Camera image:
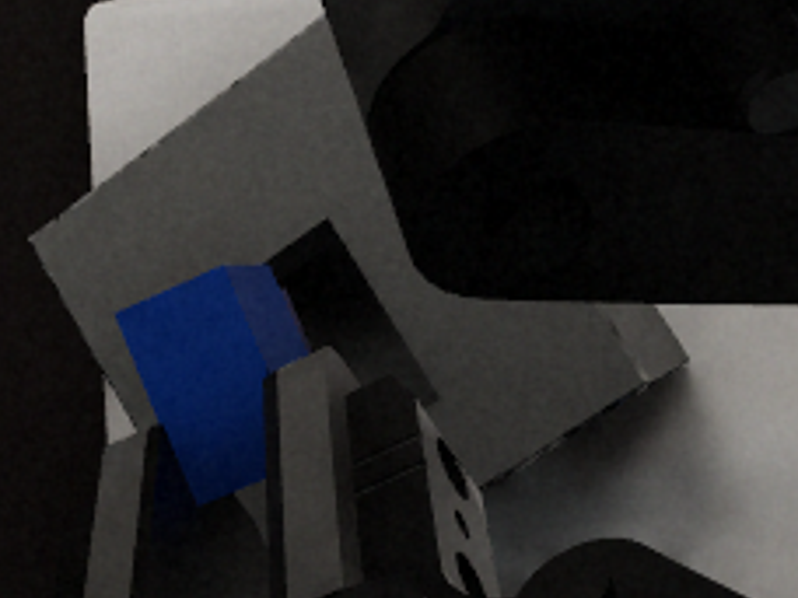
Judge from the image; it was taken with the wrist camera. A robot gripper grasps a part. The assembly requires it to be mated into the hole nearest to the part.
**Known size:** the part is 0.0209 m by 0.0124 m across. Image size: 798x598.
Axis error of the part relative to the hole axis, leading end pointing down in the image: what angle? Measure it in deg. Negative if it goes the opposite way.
1

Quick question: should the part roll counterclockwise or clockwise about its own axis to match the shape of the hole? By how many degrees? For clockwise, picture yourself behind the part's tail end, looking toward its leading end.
counterclockwise, 9 degrees

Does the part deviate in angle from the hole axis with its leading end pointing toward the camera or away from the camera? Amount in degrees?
away, 9 degrees

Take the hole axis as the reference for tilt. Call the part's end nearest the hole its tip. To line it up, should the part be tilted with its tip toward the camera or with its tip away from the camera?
Tilt it 9° with its tip toward the camera.

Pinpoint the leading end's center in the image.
[281, 370]

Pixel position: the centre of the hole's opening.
[328, 344]

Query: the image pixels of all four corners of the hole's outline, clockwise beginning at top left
[221, 292], [327, 217], [440, 398], [328, 470]

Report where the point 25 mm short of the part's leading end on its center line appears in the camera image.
[211, 386]

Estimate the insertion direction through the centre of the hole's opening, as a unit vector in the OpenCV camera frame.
[0.43, 0.12, 0.89]

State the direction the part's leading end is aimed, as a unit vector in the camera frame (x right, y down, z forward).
[0.29, 0.19, 0.94]

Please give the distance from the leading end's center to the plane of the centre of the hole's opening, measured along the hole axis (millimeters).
13.7 mm

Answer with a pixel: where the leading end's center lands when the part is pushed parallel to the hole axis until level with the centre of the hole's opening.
[330, 357]
